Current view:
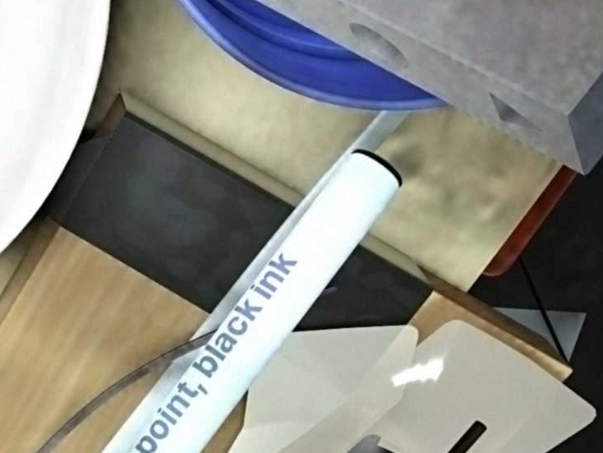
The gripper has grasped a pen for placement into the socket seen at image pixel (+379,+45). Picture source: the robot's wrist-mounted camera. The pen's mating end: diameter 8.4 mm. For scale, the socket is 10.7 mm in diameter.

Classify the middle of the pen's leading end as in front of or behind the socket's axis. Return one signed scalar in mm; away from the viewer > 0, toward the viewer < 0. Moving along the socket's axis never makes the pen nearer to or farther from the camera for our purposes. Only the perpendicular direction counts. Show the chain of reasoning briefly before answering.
Leading end at (379, 164), socket at (379, 45)
Gap along the axis ≈ 15.3 mm
Pushed straight in, it lands at (449, 72)
Its miss has a component of 19.8 px toward the viewer
Scale that way ≈ 1.89 px/mm
Offset = 19.8 / 1.89 = 10.5 mm
=> -10.5
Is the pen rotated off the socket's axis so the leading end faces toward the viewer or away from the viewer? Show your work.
If it were straight, the pen would be seen about 81° from end-on
It's seen about 75° from end-on
Its rear end leans 81 - 75 = 6° toward the viewer, so its leading end points away from the viewer
=> away
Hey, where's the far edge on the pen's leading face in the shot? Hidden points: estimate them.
(373, 170)
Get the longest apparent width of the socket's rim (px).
73 px
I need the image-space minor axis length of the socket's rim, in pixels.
19 px
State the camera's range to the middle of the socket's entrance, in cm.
16.6 cm
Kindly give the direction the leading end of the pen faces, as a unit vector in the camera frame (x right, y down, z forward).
[0.60, -0.80, -0.05]
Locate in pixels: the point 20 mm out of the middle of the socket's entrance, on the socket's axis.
(295, 158)
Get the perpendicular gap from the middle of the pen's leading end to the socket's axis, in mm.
14.7 mm
